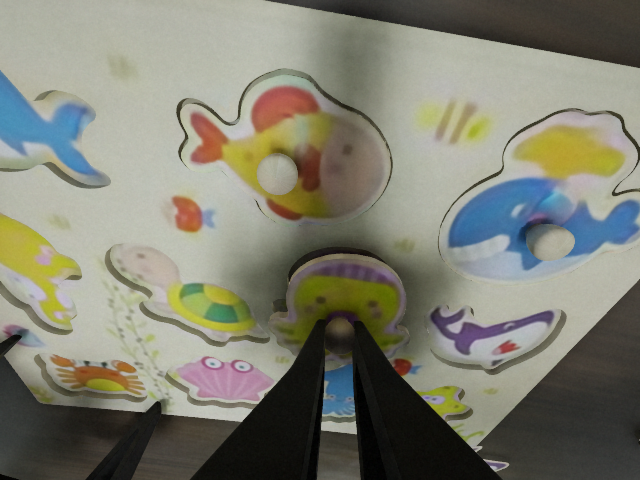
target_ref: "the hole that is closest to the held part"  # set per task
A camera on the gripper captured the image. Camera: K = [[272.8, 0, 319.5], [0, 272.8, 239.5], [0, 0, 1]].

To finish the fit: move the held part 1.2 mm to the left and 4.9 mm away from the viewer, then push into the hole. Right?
Not yet. Tilt the held part's back end 3 degrees away from the viewer, pivoting on its leading end. Then make that move, and guide it straight in.
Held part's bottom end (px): (341, 315)
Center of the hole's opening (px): (337, 302)
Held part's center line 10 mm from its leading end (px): (341, 334)
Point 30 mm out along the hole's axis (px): (340, 361)
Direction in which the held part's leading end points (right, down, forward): [0.04, -0.47, 0.88]
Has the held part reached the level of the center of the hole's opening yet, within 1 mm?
No
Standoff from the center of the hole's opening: 12.5 mm
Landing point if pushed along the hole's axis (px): (340, 295)
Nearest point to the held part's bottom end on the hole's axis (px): (338, 324)
